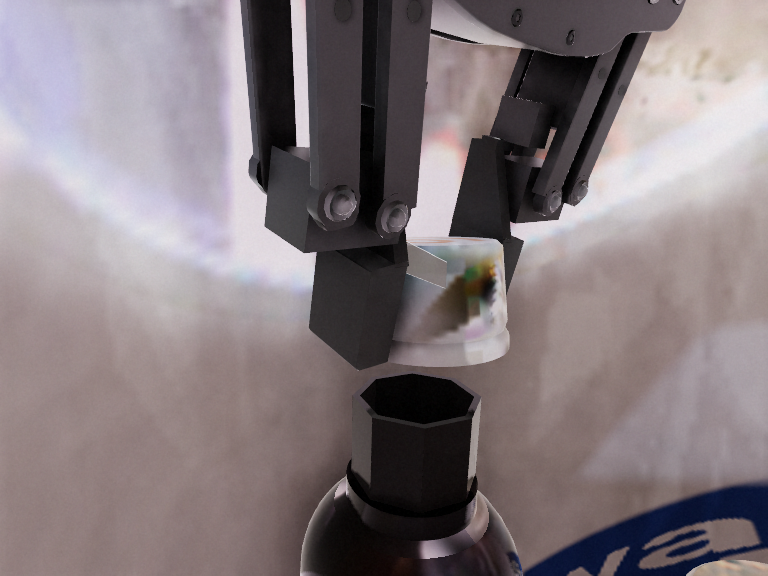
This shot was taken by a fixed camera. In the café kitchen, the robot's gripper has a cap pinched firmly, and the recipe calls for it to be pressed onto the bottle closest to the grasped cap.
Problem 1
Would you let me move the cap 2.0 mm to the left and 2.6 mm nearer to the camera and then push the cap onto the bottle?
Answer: No. Swing the cap's tail end 3° to the right and 3° nearer to the camera, pivoting on its leading end. Then make that move, and guide it straight on.

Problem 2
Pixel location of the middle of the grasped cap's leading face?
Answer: (430, 343)

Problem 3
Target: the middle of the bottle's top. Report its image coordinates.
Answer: (418, 395)

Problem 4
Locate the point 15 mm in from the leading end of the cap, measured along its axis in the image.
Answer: (429, 270)

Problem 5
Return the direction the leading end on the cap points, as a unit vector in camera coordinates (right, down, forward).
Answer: [0.03, 0.99, 0.17]

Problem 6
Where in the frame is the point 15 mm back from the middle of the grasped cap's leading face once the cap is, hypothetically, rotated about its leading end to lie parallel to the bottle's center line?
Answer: (433, 271)

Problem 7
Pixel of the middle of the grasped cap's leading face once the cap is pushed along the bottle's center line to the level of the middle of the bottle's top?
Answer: (427, 391)
